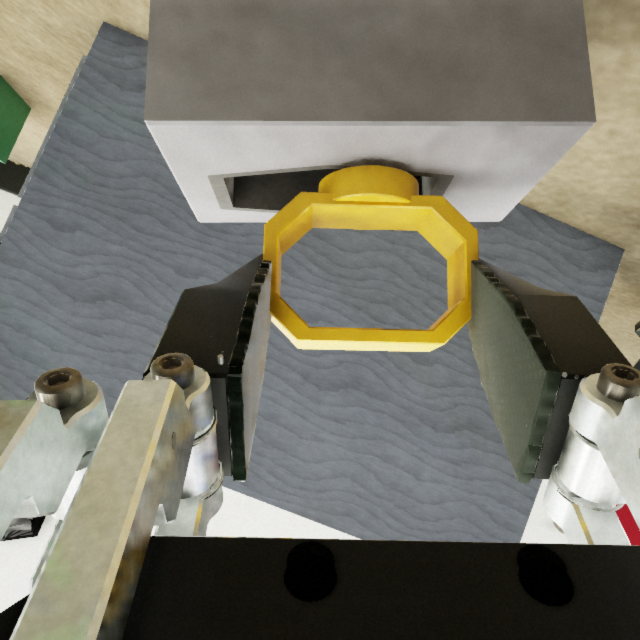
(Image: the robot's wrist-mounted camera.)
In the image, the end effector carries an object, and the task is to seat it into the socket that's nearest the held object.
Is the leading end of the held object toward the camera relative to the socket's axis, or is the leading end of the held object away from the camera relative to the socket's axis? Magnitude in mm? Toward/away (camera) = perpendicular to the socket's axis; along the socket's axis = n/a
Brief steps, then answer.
Leading end at [368, 186], socket at [329, 193]
Gap along the axis ≈ 1.5 mm
Pushed straight in, it lands at [368, 180]
Its miss has a component of 11.2 px toward the camera
Scale that way ≈ 1.69 px/mm
Offset = 11.2 / 1.69 = 6.6 mm
Answer: toward, 6.6 mm

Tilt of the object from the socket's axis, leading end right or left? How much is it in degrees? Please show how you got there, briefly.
Leading end at [368, 186]
30 mm back along its center line: [367, 308]
If it were straight, that would be at [371, 307]
The difference has a component of 4.3 px left
At about 4.32 px/mm, that's 4.3 / 4.32 = 1.0 mm
Its back end leans asin(1.0 / 30) = 2° that way, so its leading end points right
Answer: right, 2°

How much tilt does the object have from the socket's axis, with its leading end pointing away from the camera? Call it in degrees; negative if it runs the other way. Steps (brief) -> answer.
Leading end at [368, 186]
30 mm back along its center line: [367, 308]
If it were straight, that would be at [371, 307]
The difference has a component of 0.5 px away from the camera
At about 0.89 px/mm, that's 0.5 / 0.89 = 0.6 mm
Its back end leans asin(0.6 / 30) = 1° that way, so its leading end points toward the camera
Answer: -1

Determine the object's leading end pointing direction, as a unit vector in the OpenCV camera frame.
[0.02, -0.99, 0.16]

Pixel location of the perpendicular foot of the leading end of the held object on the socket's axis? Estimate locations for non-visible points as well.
[330, 198]
